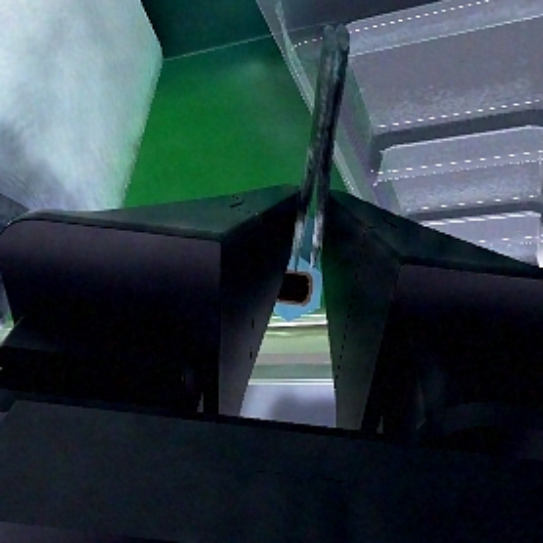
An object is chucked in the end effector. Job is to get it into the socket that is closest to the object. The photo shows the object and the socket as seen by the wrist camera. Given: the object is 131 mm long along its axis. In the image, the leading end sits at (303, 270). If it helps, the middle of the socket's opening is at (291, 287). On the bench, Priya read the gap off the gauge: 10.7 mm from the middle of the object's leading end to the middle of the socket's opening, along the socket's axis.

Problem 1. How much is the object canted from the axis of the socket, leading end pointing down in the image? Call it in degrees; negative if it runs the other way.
14.9
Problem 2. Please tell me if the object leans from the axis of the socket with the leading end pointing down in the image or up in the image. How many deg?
down, 14.9°
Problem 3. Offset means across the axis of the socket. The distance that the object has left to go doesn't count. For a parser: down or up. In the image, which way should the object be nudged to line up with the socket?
down
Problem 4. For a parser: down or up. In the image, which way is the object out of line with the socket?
up
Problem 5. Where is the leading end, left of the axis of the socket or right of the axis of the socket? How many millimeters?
right, 4.5 mm
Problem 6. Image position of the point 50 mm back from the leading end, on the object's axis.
(309, 226)
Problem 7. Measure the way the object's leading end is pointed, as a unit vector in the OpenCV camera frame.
[-0.04, 0.28, 0.96]
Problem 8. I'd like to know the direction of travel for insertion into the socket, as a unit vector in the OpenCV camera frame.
[-0.01, 0.03, 1.00]
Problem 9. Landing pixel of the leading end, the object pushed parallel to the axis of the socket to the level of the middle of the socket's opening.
(303, 270)
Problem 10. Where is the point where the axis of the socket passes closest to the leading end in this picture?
(291, 288)
